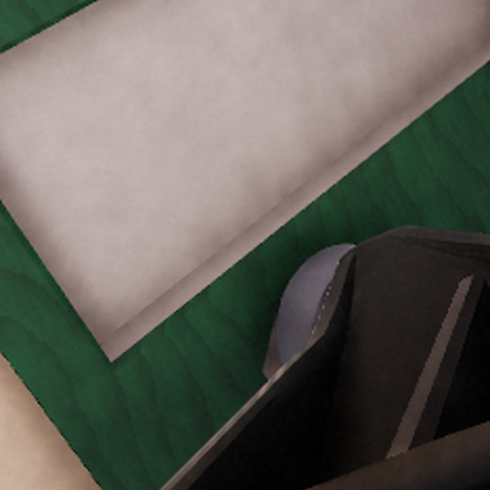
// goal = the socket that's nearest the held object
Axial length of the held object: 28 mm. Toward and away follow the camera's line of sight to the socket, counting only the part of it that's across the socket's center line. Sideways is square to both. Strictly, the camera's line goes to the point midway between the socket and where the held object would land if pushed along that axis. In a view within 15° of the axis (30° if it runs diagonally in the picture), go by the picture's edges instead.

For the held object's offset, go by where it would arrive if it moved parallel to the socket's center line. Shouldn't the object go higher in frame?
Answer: No
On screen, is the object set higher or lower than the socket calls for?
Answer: higher
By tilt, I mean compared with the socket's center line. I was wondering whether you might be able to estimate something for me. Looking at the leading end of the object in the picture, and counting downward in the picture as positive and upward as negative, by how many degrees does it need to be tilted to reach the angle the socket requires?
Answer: -7°
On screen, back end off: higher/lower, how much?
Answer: Higher, 7°
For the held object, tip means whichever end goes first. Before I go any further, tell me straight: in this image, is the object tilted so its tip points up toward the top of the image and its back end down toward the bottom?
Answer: No
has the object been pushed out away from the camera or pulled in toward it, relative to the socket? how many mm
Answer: pulled in toward the camera, 5.1 mm
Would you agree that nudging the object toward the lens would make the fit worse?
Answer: Yes
